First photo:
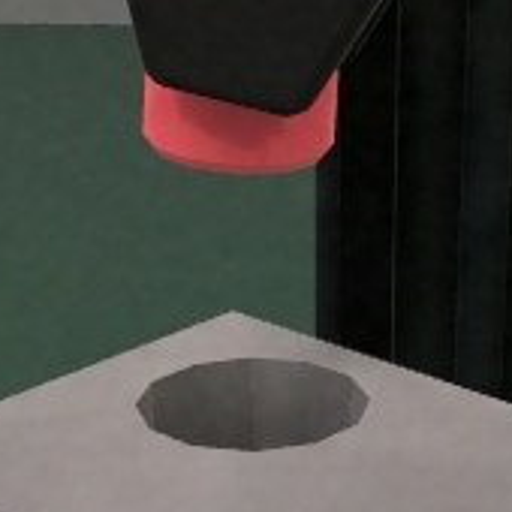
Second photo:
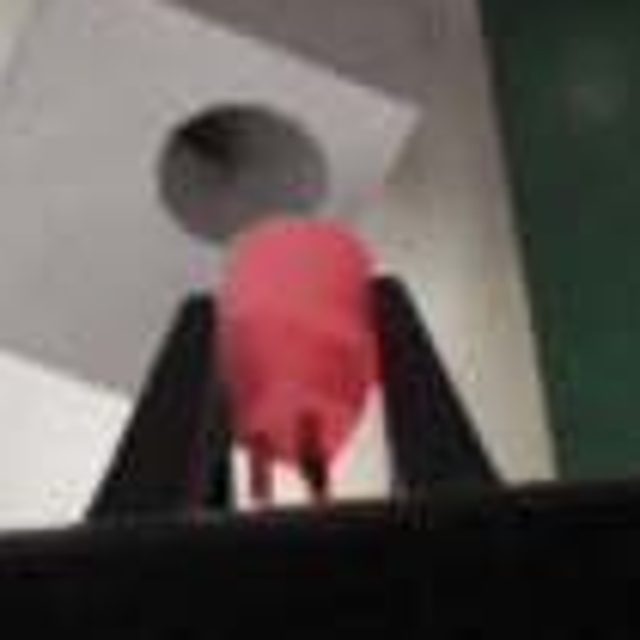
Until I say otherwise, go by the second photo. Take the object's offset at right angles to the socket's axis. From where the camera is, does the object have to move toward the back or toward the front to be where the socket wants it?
back
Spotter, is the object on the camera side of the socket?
Yes
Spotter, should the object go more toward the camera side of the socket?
No
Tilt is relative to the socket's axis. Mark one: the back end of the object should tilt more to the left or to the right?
left
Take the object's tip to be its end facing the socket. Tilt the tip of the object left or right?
Right
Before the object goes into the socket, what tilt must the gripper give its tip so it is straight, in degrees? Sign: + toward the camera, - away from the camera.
-4°
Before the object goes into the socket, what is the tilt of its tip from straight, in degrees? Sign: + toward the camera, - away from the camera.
+4°
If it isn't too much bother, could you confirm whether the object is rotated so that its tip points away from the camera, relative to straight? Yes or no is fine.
No
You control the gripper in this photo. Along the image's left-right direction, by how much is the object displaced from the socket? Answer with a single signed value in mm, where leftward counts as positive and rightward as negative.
-6.9 mm
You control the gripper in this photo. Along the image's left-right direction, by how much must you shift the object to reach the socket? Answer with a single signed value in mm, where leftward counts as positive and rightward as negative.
+6.9 mm
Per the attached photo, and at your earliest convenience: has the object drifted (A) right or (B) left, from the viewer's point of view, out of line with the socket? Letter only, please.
A
